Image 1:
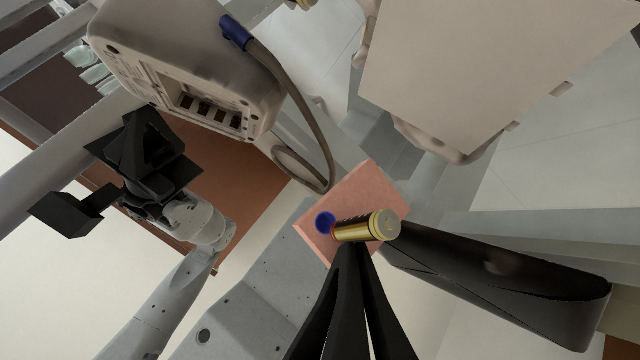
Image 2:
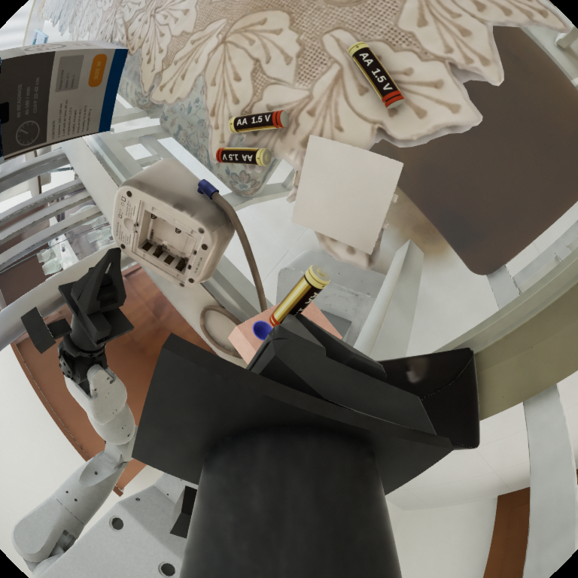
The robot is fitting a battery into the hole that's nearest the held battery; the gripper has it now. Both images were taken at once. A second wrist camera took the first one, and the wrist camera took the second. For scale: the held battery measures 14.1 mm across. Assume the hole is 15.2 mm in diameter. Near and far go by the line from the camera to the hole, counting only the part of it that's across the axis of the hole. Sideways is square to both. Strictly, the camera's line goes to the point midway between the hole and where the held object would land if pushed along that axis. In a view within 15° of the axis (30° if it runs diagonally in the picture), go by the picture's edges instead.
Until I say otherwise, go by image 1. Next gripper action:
Swing the battery's rear end 7° toward the bottom of the picture and 3° nearer to the camera, pivoting on its leading end. Shift the battery 0.006 m toward the top of the picture and 0.001 m nearer to the camera. Then push it straight in.
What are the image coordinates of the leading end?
[339, 231]
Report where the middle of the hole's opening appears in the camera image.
[325, 222]
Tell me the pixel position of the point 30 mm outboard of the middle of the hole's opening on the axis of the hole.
[343, 222]
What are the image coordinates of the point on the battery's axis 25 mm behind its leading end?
[360, 228]
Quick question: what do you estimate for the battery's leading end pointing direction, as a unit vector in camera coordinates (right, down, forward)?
[-0.39, 0.28, 0.88]
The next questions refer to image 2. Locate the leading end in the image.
[277, 322]
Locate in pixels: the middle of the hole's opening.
[263, 330]
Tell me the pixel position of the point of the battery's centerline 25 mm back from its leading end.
[298, 299]
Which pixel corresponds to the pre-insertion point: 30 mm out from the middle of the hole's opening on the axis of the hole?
[282, 309]
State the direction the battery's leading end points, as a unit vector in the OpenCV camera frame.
[-0.53, 0.65, 0.55]
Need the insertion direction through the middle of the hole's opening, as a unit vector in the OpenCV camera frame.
[-0.49, 0.58, 0.65]
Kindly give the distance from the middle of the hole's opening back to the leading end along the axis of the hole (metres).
0.022
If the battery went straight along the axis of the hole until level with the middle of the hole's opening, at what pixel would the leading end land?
[264, 337]
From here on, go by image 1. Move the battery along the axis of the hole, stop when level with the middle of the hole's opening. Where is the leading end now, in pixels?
[326, 230]
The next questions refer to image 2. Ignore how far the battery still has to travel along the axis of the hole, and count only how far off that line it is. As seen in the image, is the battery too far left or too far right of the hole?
Too far right
